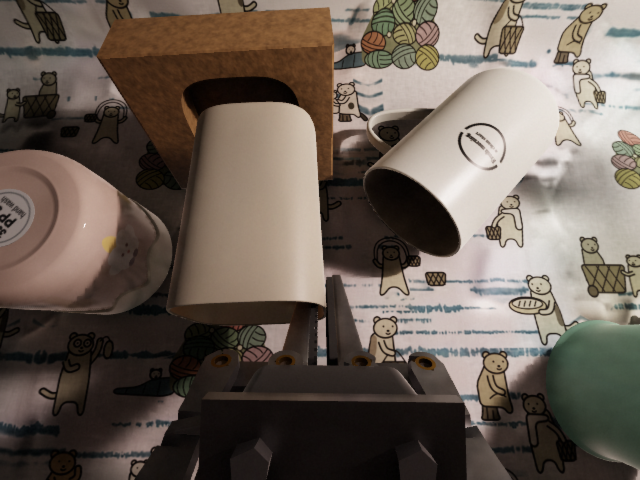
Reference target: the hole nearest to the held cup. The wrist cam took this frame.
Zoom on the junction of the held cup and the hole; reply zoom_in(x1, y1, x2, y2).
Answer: zoom_in(50, 0, 420, 370)
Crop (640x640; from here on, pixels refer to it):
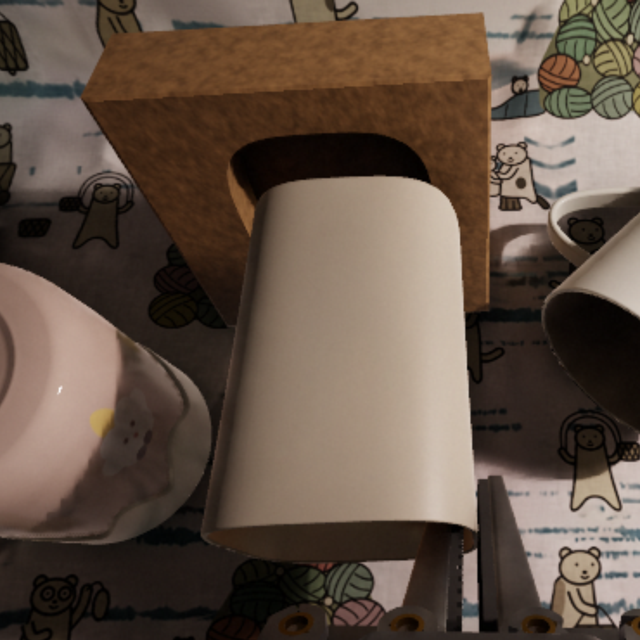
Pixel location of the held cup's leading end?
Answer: (366, 245)
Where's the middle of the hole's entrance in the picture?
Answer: (340, 222)
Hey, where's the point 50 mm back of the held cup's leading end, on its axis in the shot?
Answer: (361, 373)
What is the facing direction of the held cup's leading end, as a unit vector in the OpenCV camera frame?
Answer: [-0.04, -0.93, 0.37]
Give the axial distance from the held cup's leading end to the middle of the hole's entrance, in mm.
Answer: 10.9 mm
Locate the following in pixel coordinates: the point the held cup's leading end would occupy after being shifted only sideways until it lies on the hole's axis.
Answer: (339, 244)
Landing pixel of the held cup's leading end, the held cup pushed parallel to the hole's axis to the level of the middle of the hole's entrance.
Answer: (367, 223)
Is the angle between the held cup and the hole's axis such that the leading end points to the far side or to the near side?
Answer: near side
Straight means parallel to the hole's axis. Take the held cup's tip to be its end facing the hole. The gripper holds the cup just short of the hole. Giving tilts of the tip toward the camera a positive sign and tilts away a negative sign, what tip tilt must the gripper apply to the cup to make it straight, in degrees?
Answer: -8°
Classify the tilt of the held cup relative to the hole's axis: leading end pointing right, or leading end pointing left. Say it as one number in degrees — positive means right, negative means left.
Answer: -1
